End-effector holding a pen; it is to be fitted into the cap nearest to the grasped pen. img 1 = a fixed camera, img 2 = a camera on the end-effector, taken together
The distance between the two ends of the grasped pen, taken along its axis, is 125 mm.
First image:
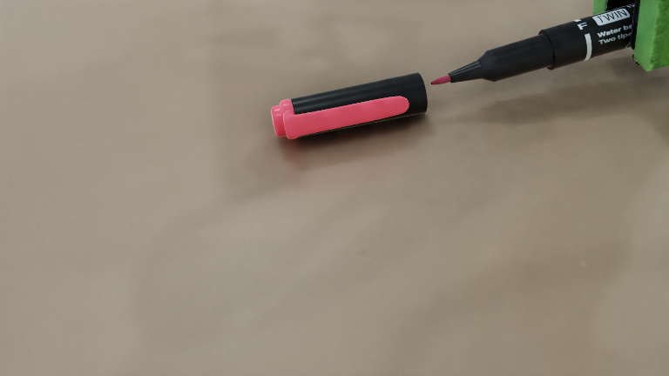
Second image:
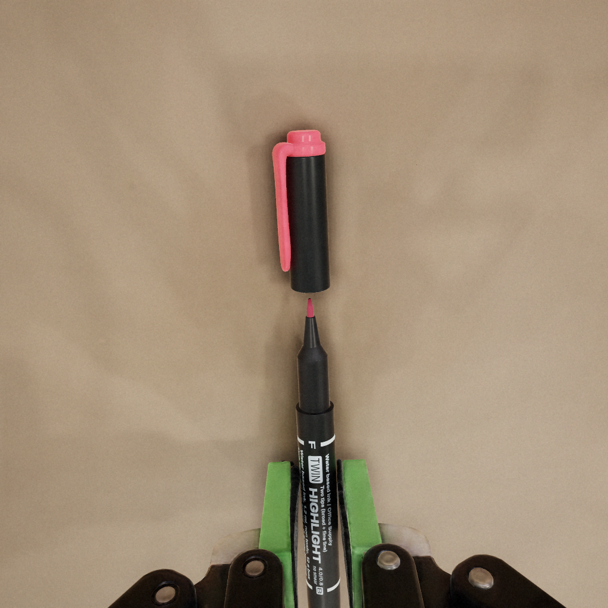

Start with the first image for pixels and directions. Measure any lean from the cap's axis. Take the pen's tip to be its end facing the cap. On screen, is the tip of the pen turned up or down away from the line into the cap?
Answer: down
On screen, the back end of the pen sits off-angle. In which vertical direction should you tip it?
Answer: Down
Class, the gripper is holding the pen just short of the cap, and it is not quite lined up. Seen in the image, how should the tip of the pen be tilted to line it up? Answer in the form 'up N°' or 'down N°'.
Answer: up 5°
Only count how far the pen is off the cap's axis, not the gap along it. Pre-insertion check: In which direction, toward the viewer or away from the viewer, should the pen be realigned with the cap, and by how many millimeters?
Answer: Away from the viewer, 2 mm
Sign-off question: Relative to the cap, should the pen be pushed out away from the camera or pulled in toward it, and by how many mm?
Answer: Out away from the camera, 2 mm
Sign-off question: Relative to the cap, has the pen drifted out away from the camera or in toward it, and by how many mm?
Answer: In toward the camera, 2 mm
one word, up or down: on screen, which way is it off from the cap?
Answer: up
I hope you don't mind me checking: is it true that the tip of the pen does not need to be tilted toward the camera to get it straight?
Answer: No
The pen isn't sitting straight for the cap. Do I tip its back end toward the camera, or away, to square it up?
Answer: Away
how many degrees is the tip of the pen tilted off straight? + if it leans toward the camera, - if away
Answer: -3°
